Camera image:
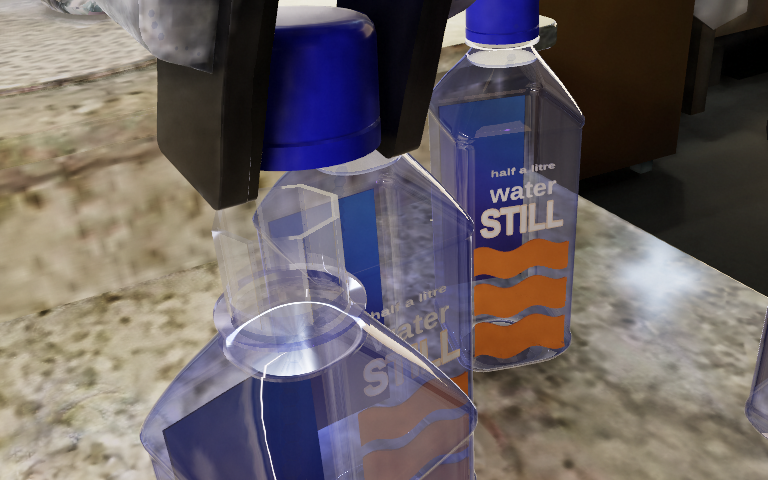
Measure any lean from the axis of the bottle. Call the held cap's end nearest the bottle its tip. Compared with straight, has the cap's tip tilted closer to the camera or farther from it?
Closer to the camera.

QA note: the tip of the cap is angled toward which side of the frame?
Left

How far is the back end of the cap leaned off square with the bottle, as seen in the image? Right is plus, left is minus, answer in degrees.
3°

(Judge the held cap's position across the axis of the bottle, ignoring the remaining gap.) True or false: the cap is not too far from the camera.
True

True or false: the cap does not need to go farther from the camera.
False

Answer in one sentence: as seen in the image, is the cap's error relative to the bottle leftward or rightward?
Its error is rightward.
